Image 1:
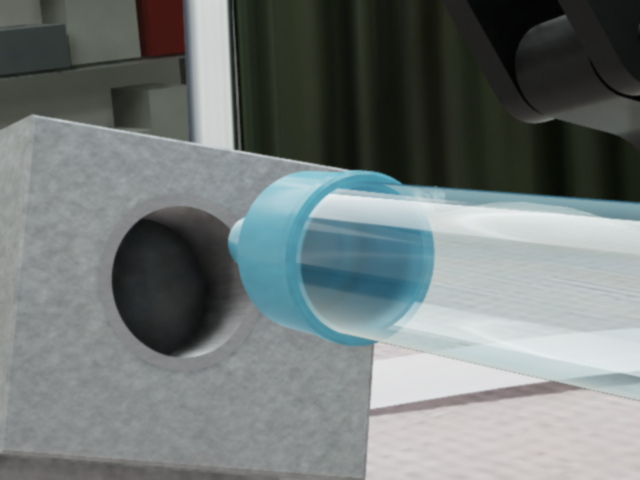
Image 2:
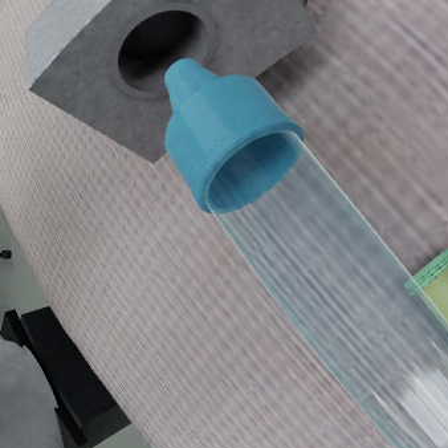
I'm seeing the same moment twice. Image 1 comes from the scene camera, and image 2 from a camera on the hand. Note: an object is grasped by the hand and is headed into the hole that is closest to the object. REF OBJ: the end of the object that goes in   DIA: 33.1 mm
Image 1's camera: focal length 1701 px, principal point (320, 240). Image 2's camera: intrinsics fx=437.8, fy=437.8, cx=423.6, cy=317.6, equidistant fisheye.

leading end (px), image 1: (249, 241)
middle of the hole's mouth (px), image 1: (183, 281)
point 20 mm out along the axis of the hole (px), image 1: (219, 274)
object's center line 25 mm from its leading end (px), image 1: (305, 250)
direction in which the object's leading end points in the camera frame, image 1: [-0.51, -0.07, 0.86]
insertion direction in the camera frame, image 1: [-0.47, 0.10, 0.87]
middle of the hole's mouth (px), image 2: (164, 52)
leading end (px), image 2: (179, 71)
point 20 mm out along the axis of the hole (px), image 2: (177, 80)
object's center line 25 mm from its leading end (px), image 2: (214, 119)
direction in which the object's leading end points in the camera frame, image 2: [-0.63, -0.78, -0.03]
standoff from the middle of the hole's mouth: 26 mm
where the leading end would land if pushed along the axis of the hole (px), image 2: (161, 34)
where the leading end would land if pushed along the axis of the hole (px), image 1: (200, 252)

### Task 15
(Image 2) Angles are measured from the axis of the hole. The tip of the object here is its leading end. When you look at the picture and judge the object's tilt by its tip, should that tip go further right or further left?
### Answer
The tip should go further right.

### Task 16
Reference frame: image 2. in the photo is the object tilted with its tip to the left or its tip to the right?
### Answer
left

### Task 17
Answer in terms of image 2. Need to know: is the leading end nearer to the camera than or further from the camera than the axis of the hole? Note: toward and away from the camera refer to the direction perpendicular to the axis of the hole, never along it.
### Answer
nearer

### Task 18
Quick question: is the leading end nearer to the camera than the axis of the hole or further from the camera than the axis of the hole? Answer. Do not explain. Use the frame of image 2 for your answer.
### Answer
nearer

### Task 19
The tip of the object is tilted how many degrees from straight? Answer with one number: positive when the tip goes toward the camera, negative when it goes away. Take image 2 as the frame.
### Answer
+8.3°

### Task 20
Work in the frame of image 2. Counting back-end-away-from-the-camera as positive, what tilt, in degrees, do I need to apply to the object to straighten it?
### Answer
-8.3 degrees

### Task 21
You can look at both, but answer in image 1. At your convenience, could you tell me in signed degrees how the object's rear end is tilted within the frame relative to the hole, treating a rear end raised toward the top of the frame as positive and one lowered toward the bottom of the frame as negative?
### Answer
-10.0°

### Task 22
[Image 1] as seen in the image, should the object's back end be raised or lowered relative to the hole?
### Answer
it should be raised.
